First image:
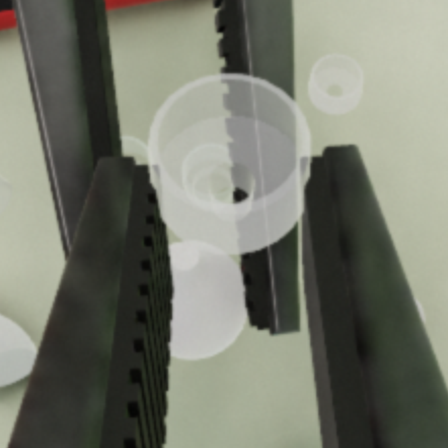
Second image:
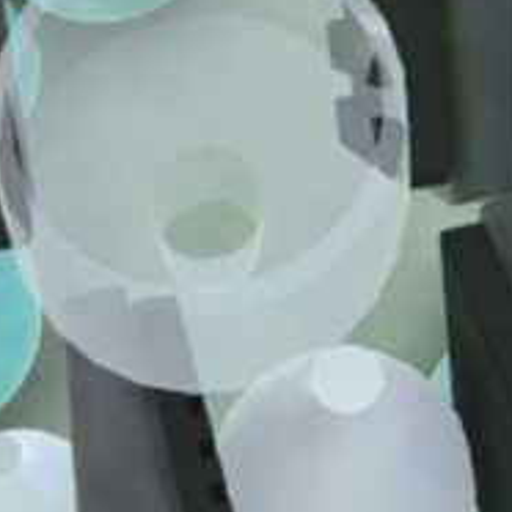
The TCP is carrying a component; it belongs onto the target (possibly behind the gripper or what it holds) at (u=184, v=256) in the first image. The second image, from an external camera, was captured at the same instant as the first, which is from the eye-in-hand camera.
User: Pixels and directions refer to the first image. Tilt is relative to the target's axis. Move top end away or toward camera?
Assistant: toward

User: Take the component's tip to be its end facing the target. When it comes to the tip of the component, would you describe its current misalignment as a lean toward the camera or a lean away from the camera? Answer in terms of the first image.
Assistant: Toward

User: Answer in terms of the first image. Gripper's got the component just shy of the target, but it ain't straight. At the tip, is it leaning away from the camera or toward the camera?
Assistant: Toward

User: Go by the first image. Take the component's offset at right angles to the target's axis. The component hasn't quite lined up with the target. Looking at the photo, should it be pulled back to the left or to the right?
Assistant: It should be pulled back to the left.

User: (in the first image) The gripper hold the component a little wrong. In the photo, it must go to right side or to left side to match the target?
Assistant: Left side
